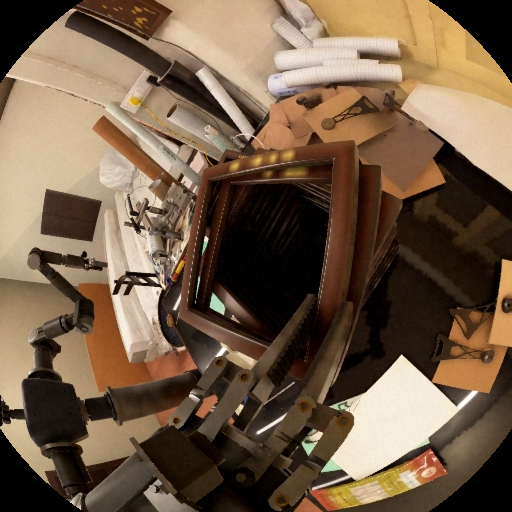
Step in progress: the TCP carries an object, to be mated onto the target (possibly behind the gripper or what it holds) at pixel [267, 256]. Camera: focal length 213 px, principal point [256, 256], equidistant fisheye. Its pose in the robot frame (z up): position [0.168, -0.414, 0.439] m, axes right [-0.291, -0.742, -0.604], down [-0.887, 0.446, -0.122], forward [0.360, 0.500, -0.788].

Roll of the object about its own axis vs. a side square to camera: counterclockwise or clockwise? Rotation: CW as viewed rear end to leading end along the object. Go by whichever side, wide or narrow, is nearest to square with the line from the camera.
Counterclockwise

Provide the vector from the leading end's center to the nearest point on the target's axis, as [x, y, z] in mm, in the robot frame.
[-8.8, -6.8, 0.0]

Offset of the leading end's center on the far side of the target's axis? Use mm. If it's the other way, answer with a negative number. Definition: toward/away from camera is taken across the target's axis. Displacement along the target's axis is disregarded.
11

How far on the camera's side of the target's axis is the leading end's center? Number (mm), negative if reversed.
-11

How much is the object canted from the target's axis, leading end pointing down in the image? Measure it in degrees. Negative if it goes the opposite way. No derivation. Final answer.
-0.4

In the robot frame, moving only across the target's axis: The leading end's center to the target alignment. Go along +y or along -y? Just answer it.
-y

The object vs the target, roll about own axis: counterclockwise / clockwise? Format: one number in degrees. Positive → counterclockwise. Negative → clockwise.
4.3

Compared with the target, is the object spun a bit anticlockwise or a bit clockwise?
anticlockwise

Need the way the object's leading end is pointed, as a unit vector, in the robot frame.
[0.00, -0.01, -1.00]

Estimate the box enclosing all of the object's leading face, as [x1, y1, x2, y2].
[188, 149, 358, 379]

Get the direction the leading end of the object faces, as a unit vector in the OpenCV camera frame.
[0.61, 0.11, 0.79]

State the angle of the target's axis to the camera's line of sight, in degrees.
35.0

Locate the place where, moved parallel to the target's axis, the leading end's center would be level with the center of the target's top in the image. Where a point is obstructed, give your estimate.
[258, 251]

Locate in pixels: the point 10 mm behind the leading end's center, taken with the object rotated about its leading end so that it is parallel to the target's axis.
[248, 248]
